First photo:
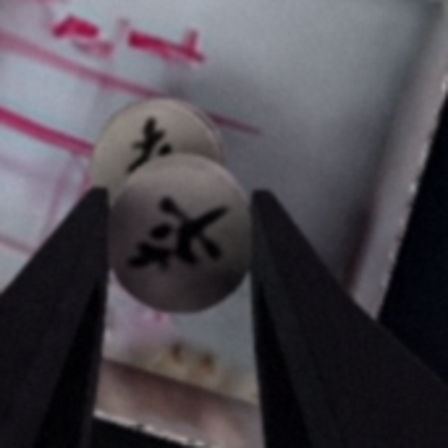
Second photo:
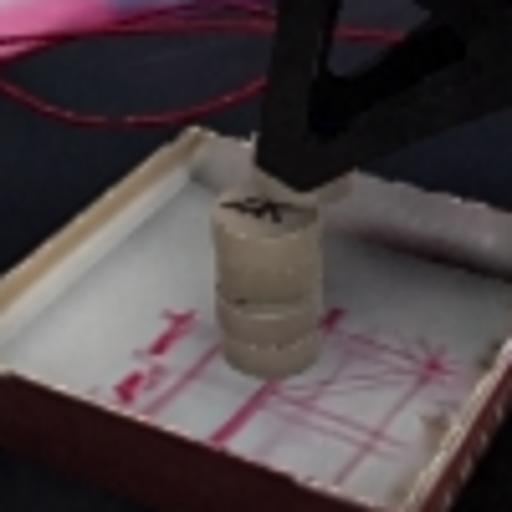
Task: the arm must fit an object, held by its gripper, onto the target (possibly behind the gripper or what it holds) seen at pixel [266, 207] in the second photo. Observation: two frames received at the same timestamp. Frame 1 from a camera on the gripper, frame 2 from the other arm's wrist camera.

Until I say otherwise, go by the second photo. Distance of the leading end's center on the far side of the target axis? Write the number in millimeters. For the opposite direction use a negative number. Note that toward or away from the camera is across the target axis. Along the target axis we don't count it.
3.8
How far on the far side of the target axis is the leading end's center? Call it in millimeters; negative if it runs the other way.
3.8
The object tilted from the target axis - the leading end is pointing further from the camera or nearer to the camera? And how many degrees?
Further, 0.3°
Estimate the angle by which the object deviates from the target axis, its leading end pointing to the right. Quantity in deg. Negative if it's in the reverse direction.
-1.1
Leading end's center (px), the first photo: (180, 221)
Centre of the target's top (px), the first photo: (154, 172)
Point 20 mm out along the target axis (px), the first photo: (148, 198)
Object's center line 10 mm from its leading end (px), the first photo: (180, 239)
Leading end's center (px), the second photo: (303, 179)
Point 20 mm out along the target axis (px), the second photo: (267, 135)
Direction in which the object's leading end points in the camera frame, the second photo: [-0.02, 0.84, 0.55]
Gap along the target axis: 6.1 mm
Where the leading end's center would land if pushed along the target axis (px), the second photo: (302, 200)
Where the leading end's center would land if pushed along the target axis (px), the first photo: (181, 212)
